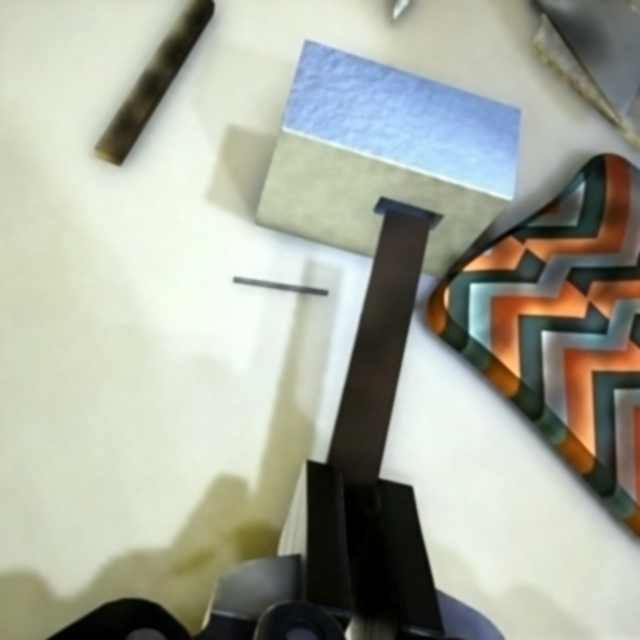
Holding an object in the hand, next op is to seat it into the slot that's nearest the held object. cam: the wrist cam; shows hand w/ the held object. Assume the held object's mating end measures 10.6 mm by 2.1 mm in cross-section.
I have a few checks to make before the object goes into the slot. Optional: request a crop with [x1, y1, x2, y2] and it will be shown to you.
[250, 70, 530, 350]
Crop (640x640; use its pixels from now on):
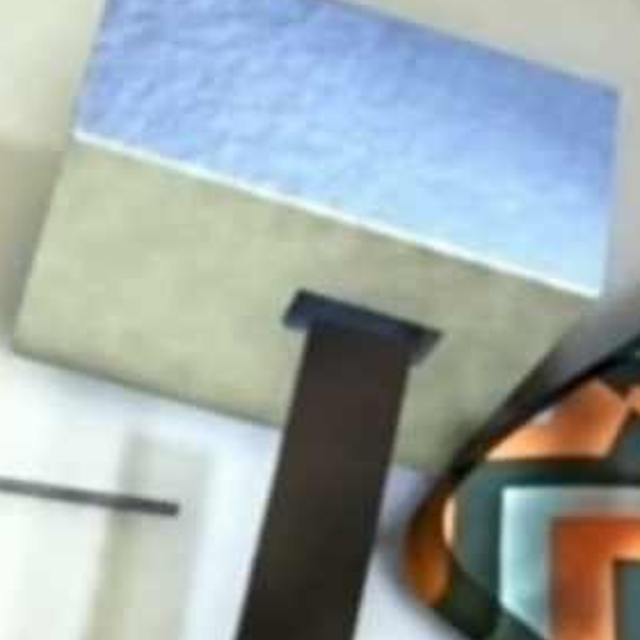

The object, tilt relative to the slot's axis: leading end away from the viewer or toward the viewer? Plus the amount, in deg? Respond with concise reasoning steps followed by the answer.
Leading end at (362,330)
30 mm back along its center line: (301,617)
If it were straight, that would be at (315,607)
The difference has a component of 14.0 px away from the viewer
At about 4.38 px/mm, that's 14.0 / 4.38 = 3.2 mm
Its back end leans asin(3.2 / 30) = 6° that way, so its leading end points toward the viewer
=> toward, 6°

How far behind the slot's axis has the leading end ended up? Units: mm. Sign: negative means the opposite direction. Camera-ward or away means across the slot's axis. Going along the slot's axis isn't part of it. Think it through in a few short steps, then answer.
Leading end at (362,330), slot at (360,328)
Gap along the axis ≈ 6.8 mm
Pushed straight in, it lands at (371,273)
Its miss has a component of 56.1 px toward the viewer
Scale that way ≈ 5.63 px/mm
Offset = 56.1 / 5.63 = 10.0 mm
=> -10.0
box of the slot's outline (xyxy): [277, 288, 445, 367]
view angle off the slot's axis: 56°
